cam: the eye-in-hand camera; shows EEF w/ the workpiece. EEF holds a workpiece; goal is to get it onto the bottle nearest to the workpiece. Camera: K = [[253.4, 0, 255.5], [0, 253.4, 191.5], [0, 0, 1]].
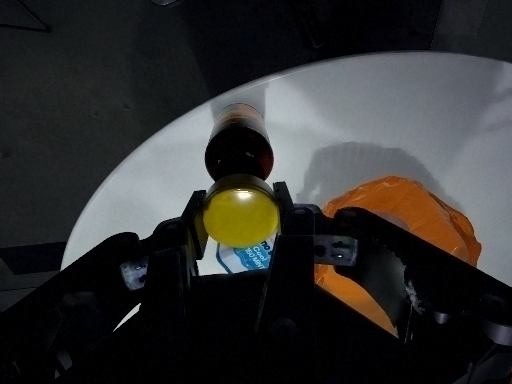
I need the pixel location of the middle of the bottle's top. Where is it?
x=239, y=177
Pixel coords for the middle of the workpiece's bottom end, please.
x=240, y=204
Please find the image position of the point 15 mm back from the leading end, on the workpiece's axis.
x=240, y=221
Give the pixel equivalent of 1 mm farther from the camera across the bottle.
1.4
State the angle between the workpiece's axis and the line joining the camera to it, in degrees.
35°
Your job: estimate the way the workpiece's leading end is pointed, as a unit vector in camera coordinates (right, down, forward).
[-0.06, -0.54, 0.84]
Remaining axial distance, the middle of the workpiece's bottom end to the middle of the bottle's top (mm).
24.7 mm
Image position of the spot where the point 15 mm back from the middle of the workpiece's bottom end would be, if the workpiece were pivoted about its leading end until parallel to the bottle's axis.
x=240, y=221
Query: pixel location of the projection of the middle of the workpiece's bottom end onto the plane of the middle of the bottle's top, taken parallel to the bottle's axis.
x=240, y=183
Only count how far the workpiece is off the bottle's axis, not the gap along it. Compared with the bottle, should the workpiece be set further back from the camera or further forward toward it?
Further forward
